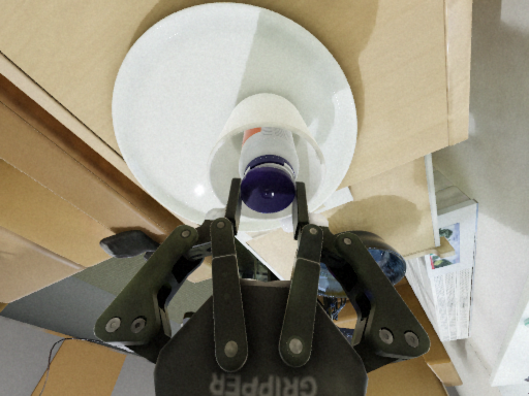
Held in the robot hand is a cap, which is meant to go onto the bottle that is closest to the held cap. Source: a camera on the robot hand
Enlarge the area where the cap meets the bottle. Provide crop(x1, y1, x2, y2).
crop(210, 130, 320, 240)
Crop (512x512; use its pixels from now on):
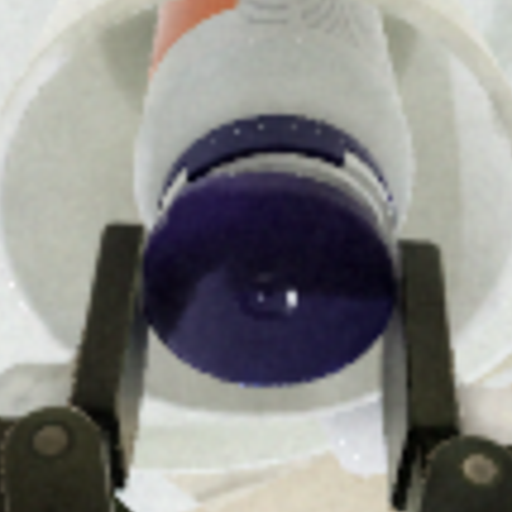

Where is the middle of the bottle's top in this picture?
(276, 257)

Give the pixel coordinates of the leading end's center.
(265, 275)

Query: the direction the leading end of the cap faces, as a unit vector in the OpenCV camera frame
[0.03, -0.65, 0.76]

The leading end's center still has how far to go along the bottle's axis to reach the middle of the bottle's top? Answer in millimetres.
7.0 mm

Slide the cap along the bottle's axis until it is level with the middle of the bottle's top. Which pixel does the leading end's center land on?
(265, 247)

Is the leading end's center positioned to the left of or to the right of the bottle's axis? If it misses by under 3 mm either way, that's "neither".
neither

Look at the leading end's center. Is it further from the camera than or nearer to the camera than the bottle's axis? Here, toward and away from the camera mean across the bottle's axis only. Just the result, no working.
nearer

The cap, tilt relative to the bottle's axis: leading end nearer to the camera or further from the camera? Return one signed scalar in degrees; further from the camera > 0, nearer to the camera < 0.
1

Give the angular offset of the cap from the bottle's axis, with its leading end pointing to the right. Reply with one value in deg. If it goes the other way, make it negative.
2
